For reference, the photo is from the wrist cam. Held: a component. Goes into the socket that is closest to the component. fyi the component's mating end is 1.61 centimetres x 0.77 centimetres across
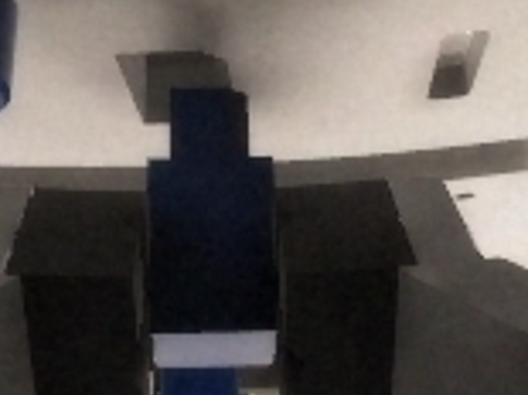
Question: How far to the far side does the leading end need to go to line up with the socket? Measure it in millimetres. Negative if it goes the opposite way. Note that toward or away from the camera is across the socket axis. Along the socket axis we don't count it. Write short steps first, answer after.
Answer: Leading end at (209, 118), socket at (180, 91)
Gap along the axis ≈ 2.0 mm
Pushed straight in, it lands at (209, 101)
Its miss has a component of 9.8 px to the far side
Scale that way ≈ 3.5 px/mm
Offset = 9.8 / 3.5 = 2.8 mm
So: -2.8
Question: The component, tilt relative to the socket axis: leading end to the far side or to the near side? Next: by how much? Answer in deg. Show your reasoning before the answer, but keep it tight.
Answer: Leading end at (209, 118)
20 mm back along its center line: (213, 299)
If it were straight, that would be at (211, 300)
The difference has a component of 1.2 px to the near side
At about 1.78 px/mm, that's 1.2 / 1.78 = 0.7 mm
Its rear end leans asin(0.7 / 20) = 2° that way, so its leading end points to the far side
So: 2 deg to the far side
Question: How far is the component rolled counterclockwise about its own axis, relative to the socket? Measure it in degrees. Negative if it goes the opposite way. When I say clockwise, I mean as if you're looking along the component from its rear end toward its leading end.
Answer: -5
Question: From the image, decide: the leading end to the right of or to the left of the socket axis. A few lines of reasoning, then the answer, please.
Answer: Leading end at (209, 118), socket at (180, 91)
Gap along the axis ≈ 2.0 mm
Pushed straight in, it lands at (209, 101)
Its miss has a component of 28.3 px right
Scale that way ≈ 9.56 px/mm
Offset = 28.3 / 9.56 = 3.0 mm
So: right
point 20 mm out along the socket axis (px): (180, 276)
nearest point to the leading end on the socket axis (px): (180, 108)
